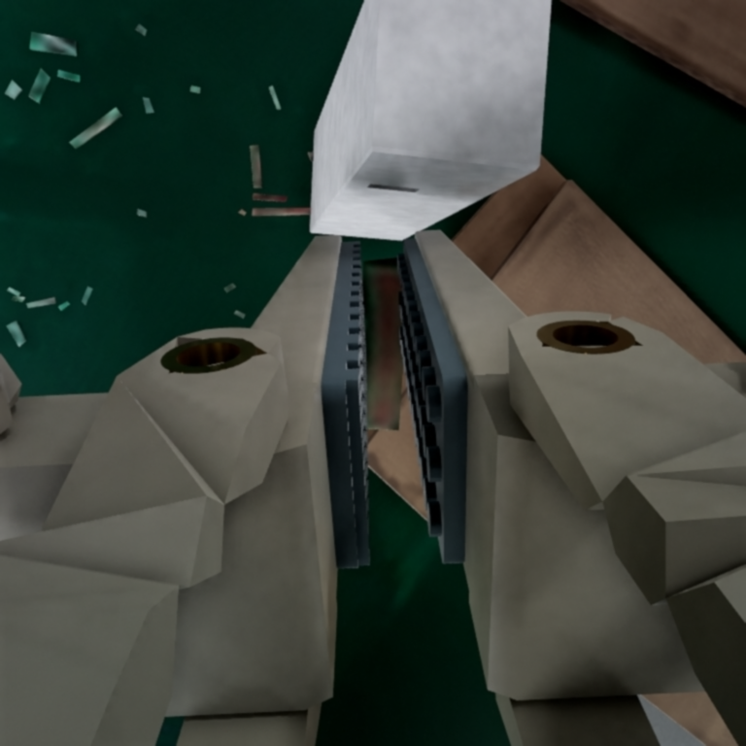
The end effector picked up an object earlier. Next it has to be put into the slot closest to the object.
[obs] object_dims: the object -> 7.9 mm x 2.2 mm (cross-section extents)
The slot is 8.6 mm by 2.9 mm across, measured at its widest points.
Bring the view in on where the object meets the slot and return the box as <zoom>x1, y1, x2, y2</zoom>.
<zoom>240, 100, 560, 420</zoom>
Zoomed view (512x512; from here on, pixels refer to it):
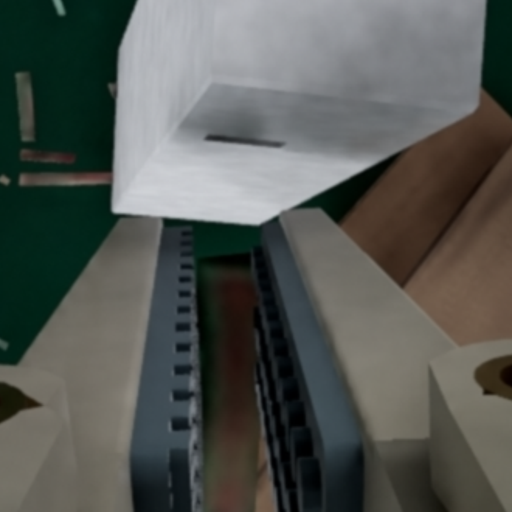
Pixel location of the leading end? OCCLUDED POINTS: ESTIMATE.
[234, 249]
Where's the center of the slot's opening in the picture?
[245, 141]
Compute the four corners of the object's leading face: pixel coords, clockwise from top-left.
[198, 245], [272, 249], [271, 254], [198, 250]
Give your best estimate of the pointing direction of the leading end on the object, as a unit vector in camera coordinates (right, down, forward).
[0.05, -1.00, 0.03]
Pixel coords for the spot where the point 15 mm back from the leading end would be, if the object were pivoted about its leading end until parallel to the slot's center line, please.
[227, 390]
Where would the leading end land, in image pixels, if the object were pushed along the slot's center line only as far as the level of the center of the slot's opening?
[240, 141]
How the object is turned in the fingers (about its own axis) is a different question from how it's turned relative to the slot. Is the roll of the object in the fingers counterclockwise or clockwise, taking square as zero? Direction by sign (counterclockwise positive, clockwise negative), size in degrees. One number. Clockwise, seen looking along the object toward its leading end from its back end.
-1
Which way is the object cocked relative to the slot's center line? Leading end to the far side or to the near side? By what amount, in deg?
6° to the far side
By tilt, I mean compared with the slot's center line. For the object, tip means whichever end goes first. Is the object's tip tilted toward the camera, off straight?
No.
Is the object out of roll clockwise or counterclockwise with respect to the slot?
counterclockwise
